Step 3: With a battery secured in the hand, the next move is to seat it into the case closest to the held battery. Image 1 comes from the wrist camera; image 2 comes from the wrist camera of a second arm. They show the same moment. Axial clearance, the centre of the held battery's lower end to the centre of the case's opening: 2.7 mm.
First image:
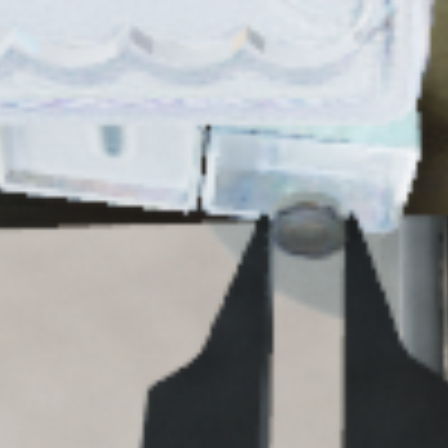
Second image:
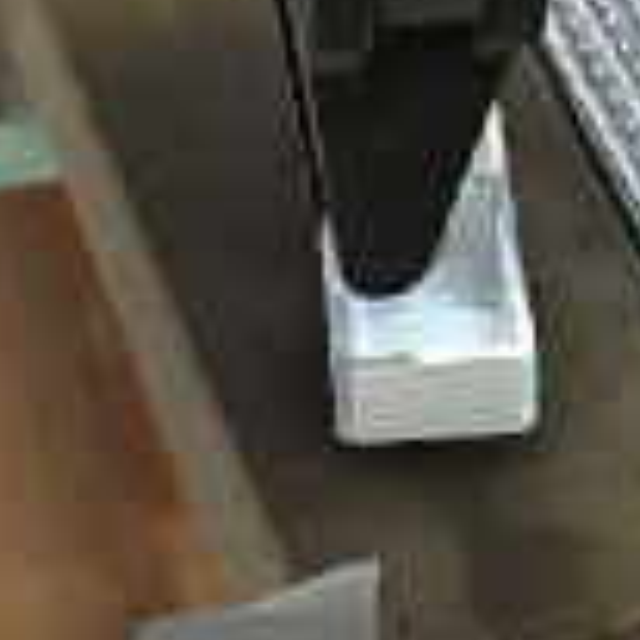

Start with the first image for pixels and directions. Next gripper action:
Tilt the battery's rear end 3° to the far side, pivoting on its leading end. Shift the battery 3.9 mm to the near side. Then guide it straight in.
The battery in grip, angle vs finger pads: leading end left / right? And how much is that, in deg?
Unclear from this view: somewhere between 16° left and 30° right. A closer look or another angle would help.
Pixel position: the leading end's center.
(308, 216)
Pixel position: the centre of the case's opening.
(307, 182)
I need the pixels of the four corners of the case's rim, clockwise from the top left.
(220, 131), (409, 155), (387, 228), (211, 207)
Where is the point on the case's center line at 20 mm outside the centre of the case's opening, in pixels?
(302, 303)
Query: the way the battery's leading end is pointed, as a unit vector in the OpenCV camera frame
[-0.02, -0.76, 0.65]
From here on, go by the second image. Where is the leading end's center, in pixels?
(384, 253)
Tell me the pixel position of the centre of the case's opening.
(425, 270)
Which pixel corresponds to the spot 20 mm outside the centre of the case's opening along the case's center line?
(423, 86)
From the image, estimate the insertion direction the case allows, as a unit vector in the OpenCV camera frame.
[-0.02, 0.88, 0.47]
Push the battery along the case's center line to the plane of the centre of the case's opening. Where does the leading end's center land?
(384, 277)
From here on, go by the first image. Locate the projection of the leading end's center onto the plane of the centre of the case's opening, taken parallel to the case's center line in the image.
(309, 201)
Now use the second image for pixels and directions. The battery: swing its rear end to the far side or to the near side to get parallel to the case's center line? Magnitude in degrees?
0°
